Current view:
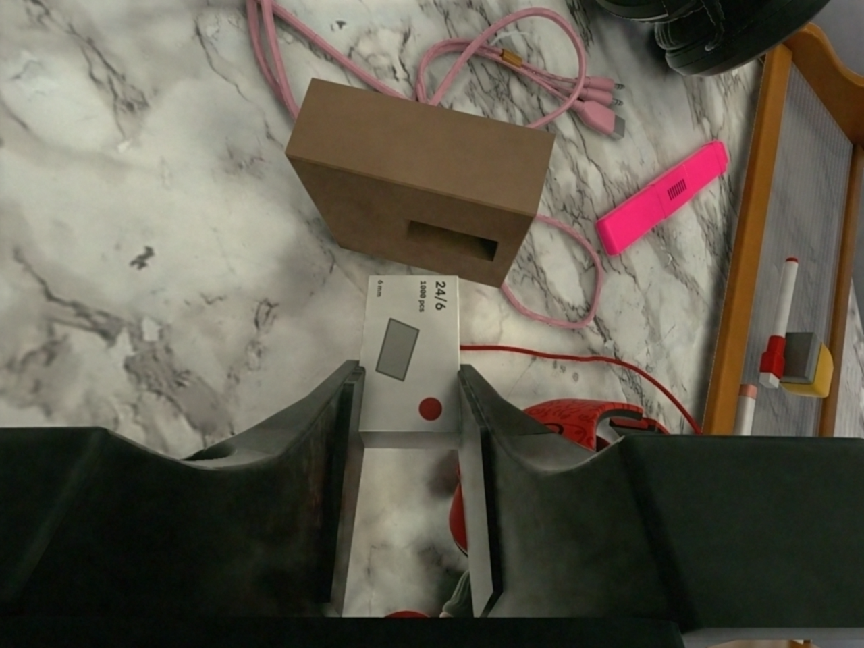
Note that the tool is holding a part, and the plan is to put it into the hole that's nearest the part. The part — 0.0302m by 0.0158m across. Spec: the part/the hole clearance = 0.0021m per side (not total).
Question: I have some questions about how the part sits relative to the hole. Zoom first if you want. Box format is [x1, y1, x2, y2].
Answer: [330, 200, 670, 540]
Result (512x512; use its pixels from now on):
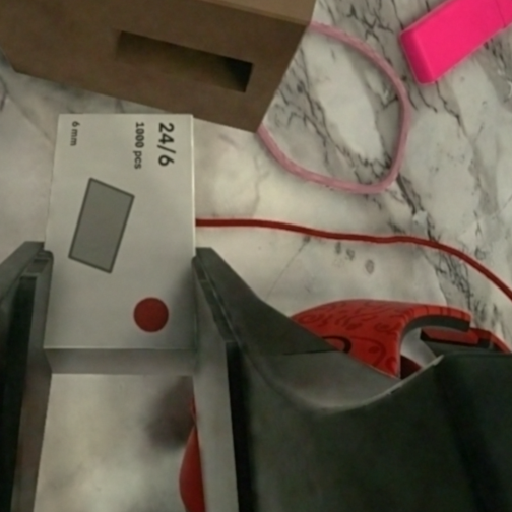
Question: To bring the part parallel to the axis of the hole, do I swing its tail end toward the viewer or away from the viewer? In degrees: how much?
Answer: 23 degrees away
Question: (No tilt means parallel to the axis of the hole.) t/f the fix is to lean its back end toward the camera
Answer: false
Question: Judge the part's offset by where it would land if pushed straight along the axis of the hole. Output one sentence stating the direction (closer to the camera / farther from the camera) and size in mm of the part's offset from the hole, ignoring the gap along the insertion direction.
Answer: The part is 2 mm farther from the camera.
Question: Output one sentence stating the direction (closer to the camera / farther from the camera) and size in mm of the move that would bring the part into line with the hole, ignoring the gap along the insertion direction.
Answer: Move it 2 mm closer to the camera.
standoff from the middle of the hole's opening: 2.0 cm
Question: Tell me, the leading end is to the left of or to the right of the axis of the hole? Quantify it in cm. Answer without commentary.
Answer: 0.7 cm left
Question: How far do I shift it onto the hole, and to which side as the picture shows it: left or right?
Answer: 7 mm to the right
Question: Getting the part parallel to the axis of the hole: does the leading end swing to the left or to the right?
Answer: right
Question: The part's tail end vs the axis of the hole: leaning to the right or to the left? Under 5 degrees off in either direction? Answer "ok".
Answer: right
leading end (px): [126, 133]
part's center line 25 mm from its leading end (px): [122, 227]
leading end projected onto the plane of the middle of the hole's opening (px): [148, 56]
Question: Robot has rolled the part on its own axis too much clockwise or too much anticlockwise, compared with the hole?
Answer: anticlockwise
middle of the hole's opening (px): [179, 61]
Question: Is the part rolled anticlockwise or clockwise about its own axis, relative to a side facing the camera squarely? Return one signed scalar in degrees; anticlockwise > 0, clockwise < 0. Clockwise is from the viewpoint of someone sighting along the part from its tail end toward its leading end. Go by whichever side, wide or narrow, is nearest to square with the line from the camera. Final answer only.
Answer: +4
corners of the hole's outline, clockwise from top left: [105, 26], [255, 63], [245, 93], [112, 60]
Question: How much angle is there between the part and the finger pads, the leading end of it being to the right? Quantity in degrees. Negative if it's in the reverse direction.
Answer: +1
